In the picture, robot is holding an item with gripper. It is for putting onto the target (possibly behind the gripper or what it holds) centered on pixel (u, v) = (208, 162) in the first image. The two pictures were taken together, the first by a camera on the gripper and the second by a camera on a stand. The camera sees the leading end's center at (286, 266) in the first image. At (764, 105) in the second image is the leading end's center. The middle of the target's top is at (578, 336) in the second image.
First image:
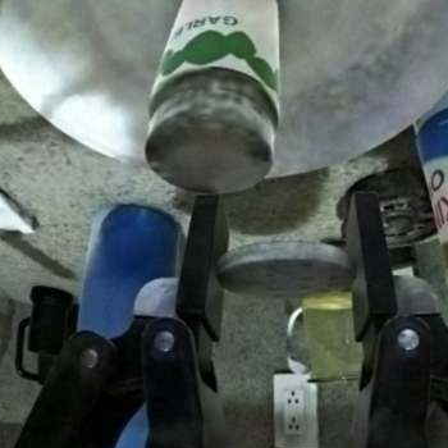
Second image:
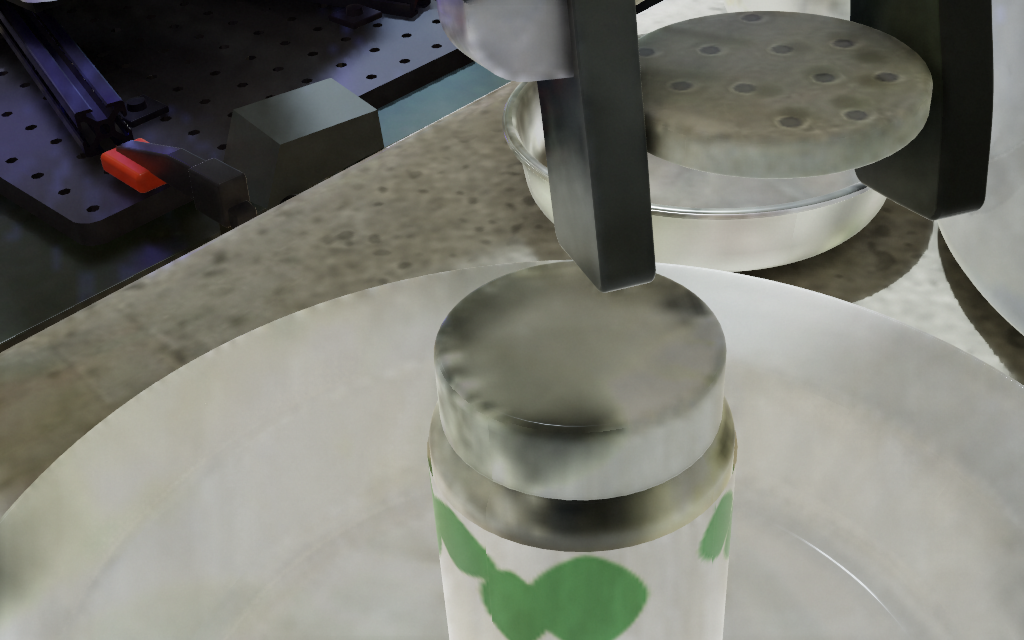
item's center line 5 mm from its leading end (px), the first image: (286, 283)
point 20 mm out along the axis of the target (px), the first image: (202, 219)
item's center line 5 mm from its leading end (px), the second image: (766, 68)
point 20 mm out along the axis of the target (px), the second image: (575, 213)
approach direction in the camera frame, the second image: [0.05, 0.81, 0.58]
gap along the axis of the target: 33.2 mm
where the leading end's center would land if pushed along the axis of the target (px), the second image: (747, 321)
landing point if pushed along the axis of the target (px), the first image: (283, 167)
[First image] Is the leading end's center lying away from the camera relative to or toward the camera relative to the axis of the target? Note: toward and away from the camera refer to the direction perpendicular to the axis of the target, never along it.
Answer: away
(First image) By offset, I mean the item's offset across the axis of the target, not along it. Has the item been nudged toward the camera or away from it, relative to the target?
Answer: Away from it
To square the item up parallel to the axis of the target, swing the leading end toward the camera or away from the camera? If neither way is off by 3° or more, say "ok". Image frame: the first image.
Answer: ok
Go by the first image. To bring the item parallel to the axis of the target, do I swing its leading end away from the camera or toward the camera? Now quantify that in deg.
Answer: 0°
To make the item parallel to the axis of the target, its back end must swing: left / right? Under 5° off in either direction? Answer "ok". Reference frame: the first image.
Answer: ok
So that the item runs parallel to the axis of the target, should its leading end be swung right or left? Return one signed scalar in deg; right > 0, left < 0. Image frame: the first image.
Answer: -1
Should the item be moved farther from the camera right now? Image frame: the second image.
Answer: No
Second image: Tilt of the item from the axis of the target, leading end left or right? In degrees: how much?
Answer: 1° right
